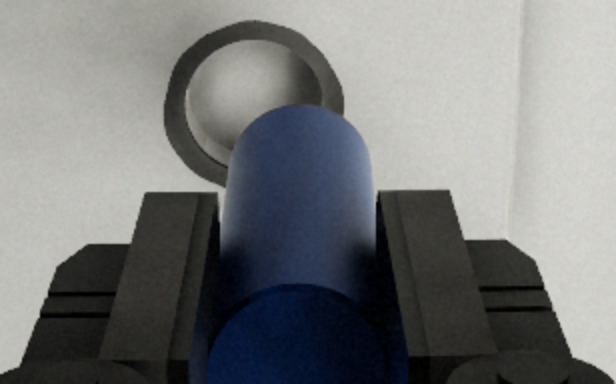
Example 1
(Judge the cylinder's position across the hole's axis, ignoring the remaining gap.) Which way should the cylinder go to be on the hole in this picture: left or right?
left
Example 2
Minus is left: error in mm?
6 mm
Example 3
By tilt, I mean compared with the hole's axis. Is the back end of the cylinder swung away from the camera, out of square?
Yes
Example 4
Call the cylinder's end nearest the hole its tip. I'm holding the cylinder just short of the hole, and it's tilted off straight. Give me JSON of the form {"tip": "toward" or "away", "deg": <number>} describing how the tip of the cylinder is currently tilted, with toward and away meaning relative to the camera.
{"tip": "toward", "deg": 1.8}
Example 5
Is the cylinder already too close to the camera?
No
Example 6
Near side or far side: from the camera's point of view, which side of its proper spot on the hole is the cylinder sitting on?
Far side
